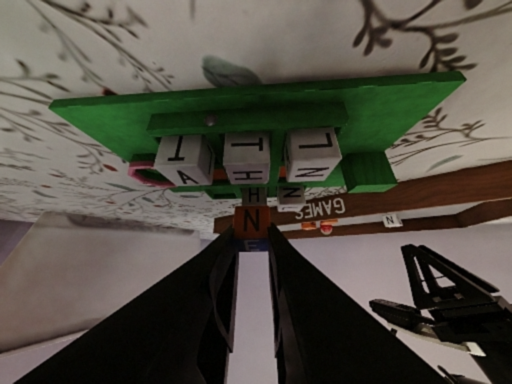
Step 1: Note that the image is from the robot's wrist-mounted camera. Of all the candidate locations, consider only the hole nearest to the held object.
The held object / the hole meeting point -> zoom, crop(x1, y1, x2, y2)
crop(180, 150, 310, 280)
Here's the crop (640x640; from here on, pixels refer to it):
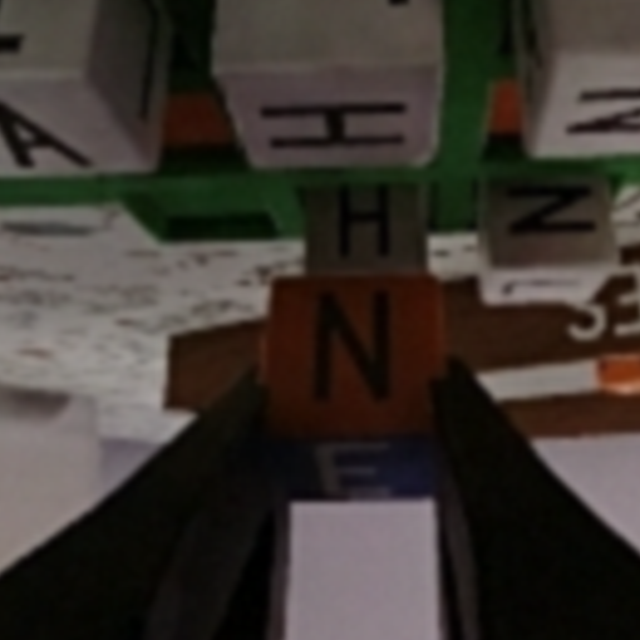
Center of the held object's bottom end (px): (358, 316)
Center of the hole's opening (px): (357, 133)
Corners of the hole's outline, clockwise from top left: (258, 93), (443, 85), (439, 166), (288, 171)
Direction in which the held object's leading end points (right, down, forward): [0.00, -0.74, 0.67]
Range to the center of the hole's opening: 10.5 cm
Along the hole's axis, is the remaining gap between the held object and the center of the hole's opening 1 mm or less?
No
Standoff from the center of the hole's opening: 26.3 mm
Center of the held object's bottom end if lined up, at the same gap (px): (358, 316)
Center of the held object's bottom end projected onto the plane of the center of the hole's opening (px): (357, 134)
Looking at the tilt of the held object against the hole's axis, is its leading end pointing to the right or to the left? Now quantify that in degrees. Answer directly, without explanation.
1° right
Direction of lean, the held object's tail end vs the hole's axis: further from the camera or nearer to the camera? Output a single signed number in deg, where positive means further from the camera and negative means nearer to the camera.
-19
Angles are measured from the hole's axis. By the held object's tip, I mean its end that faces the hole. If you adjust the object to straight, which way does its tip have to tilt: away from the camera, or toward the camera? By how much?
Toward the camera, 19 degrees
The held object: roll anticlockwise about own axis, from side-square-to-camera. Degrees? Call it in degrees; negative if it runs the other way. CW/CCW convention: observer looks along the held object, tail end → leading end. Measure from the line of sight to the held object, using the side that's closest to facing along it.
3
